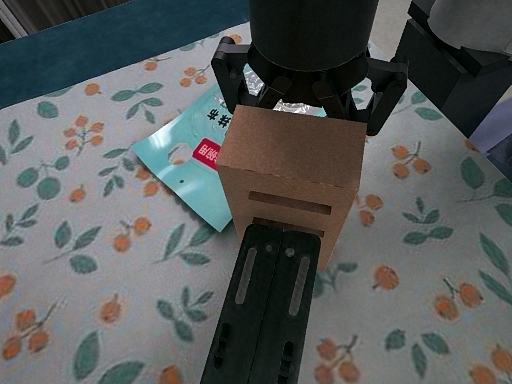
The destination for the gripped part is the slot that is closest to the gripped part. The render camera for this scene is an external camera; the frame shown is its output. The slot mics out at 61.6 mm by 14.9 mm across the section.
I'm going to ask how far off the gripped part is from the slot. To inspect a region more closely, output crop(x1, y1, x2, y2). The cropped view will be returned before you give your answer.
crop(130, 114, 400, 384)
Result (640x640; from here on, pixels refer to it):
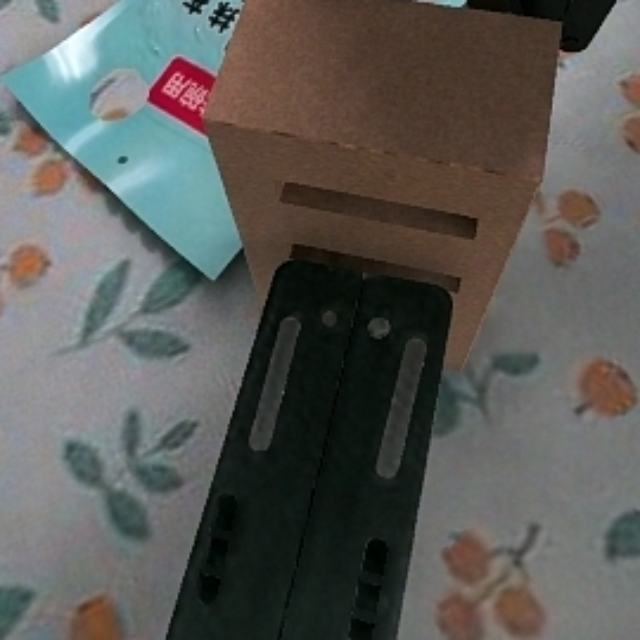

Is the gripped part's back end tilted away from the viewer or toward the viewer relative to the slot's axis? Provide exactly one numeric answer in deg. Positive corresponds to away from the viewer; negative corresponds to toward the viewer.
-2.2

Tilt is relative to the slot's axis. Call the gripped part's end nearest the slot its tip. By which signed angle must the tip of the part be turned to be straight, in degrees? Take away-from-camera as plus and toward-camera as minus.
-2.2°

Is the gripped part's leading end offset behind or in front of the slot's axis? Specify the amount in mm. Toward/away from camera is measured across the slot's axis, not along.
2.4 mm in front

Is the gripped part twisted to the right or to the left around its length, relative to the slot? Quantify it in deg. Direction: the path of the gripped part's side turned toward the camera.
4.0° left

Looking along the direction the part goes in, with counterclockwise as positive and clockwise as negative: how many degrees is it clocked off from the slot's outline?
4.0°
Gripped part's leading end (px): (366, 280)
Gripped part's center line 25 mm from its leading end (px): (350, 348)
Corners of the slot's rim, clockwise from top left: (285, 241), (462, 277), (457, 293), (288, 258)
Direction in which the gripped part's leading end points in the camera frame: [0.25, -0.84, 0.48]
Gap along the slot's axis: 6.0 mm
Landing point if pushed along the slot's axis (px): (369, 264)
